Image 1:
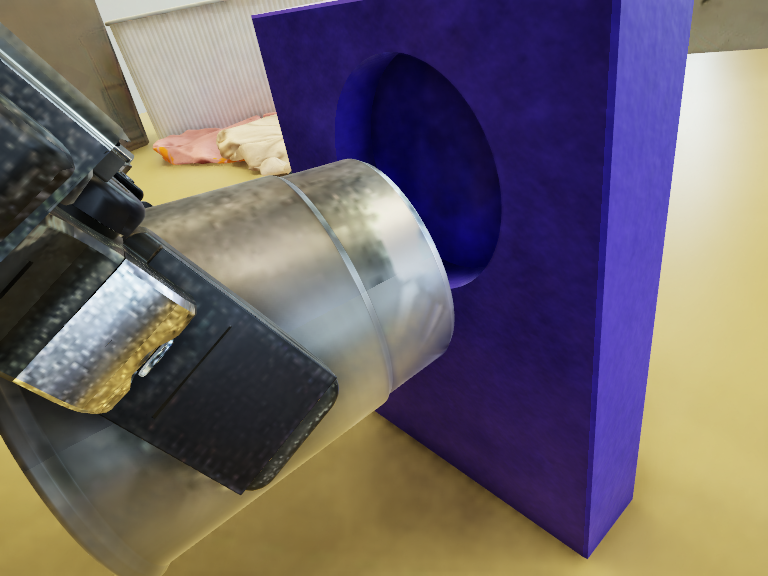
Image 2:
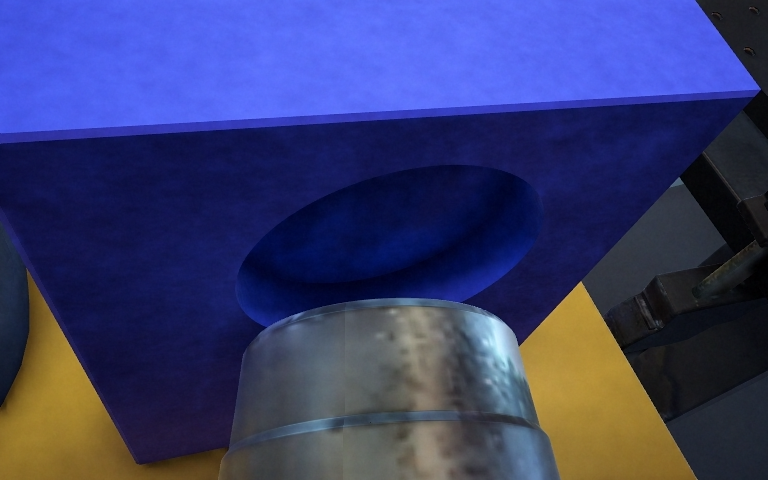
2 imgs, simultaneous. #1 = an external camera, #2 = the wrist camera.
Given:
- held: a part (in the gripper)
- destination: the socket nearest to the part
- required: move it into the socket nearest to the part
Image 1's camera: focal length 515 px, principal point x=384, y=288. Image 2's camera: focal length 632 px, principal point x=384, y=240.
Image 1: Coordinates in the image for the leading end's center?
x=392, y=259
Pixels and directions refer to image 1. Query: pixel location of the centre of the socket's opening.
x=407, y=181
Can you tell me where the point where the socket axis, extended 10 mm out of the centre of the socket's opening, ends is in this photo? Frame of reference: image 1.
x=373, y=197
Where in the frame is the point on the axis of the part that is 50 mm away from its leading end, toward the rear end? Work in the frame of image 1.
x=185, y=367
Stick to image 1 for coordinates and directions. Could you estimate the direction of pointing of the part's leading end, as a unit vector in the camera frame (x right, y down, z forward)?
[0.83, -0.45, 0.34]
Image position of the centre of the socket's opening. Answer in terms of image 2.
x=393, y=267
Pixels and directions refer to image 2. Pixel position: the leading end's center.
x=379, y=347
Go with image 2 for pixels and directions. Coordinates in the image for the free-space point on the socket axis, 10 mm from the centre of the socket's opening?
x=409, y=322
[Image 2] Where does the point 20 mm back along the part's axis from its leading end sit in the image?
x=386, y=463
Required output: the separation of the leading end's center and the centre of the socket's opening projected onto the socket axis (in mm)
7 mm
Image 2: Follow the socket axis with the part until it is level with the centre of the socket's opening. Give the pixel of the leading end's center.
x=370, y=312
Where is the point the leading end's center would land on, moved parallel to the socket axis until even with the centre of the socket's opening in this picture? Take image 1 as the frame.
x=413, y=247
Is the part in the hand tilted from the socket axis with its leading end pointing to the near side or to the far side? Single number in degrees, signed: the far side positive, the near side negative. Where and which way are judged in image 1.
-11
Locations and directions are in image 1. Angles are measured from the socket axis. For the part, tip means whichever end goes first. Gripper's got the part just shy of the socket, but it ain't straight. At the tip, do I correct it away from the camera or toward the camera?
Away
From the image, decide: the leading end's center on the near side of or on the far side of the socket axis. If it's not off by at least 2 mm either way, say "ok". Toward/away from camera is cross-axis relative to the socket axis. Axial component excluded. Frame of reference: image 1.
far side
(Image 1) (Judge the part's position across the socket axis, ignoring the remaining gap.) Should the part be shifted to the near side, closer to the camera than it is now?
Yes
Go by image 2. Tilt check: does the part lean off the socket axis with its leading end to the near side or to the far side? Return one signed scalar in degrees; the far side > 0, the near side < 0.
-1
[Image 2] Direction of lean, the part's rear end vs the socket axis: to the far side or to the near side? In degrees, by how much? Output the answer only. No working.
far side, 1°
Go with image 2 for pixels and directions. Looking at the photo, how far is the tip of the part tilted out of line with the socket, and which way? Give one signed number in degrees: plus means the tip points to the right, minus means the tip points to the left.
11°
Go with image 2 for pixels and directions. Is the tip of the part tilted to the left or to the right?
The tip is tilted to the right.
